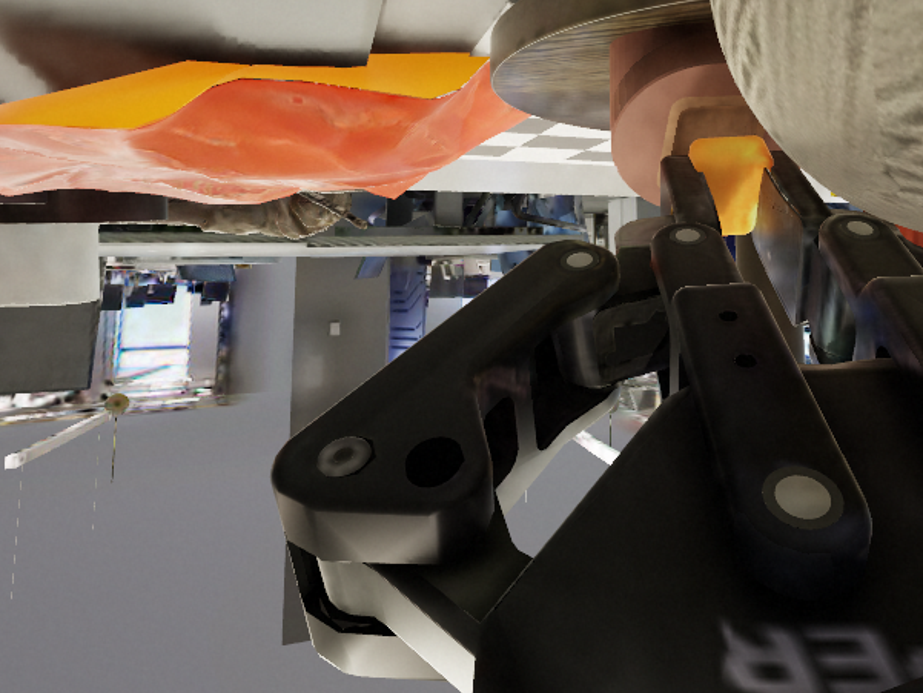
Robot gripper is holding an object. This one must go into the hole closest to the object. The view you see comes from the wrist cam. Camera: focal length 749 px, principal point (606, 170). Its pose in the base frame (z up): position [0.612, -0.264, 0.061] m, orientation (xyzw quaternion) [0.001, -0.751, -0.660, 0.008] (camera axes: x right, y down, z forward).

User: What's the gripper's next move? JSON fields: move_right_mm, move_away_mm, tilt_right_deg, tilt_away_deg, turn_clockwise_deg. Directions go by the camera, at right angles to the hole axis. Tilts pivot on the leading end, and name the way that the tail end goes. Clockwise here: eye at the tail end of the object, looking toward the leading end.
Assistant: {"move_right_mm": -0.6, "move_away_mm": 0.4, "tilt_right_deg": -3, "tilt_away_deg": 6, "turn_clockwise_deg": 0}
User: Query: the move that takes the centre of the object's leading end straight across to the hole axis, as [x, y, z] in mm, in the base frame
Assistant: [0.5, 0.4, 0.3]
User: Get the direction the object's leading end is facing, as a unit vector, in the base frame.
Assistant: [0.03, 0.72, -0.70]
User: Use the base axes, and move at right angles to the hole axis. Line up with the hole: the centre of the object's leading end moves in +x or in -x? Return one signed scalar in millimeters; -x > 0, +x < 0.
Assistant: -0.5
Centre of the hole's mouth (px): (712, 145)
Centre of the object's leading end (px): (719, 170)
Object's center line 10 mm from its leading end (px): (727, 198)
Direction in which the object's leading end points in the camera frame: [-0.04, -0.60, 0.80]
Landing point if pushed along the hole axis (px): (714, 144)
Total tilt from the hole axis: 7°
